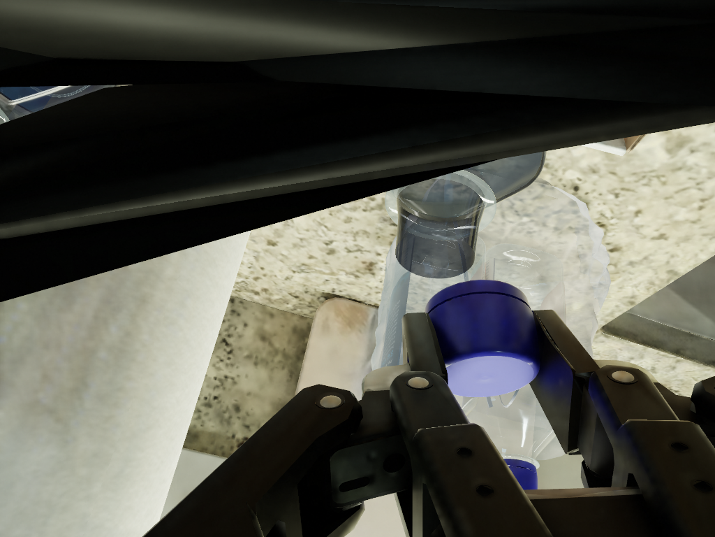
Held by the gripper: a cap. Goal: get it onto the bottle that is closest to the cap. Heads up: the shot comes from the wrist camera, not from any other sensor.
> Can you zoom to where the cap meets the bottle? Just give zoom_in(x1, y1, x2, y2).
zoom_in(370, 150, 630, 410)
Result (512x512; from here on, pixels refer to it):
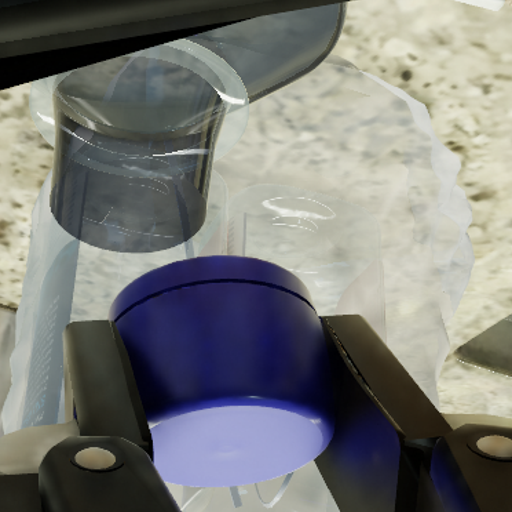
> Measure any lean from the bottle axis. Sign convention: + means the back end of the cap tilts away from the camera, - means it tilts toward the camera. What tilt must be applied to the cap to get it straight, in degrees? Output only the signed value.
+2
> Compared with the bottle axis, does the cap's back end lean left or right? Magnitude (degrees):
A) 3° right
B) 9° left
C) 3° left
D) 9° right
D
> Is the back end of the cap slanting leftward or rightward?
It slants rightward.
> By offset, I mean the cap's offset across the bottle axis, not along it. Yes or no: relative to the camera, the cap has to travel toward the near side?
Yes
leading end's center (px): (207, 309)
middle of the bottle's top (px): (127, 209)
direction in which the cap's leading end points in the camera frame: [0.00, -0.81, 0.58]
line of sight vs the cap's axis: 59°
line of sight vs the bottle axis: 55°
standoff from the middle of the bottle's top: 10 mm
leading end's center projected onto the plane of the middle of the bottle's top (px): (210, 252)
